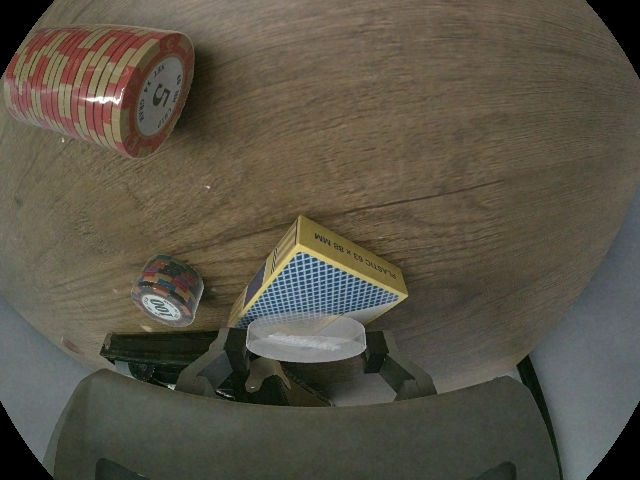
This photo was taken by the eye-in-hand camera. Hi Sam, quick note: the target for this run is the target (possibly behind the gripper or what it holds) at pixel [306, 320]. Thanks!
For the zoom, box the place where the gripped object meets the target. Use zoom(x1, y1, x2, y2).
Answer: zoom(150, 140, 470, 460)
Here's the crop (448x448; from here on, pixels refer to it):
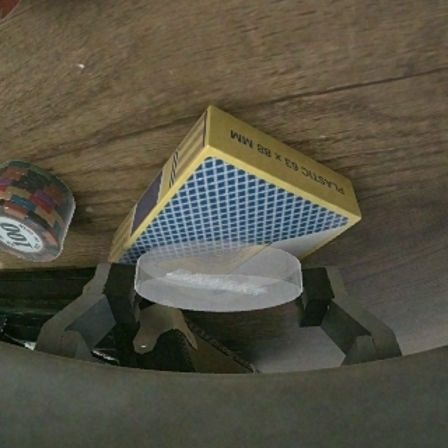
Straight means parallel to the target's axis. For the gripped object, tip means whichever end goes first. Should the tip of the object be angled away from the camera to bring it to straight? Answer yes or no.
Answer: yes
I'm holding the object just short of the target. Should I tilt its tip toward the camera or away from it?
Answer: Away from the camera.
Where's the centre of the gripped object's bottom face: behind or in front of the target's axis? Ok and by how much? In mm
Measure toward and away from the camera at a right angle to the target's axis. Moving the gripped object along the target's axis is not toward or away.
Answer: 0.8 mm in front
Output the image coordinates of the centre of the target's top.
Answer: [219, 252]
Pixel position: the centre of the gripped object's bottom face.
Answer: [218, 270]
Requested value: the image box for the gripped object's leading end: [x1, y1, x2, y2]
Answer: [137, 240, 300, 289]
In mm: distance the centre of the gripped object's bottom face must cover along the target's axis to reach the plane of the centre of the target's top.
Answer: 8.4 mm
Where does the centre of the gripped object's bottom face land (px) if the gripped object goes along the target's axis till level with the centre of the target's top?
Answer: [218, 251]
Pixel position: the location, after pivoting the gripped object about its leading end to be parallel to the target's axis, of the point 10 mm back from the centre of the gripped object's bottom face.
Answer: [218, 294]
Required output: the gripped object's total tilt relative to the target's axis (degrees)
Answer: 10
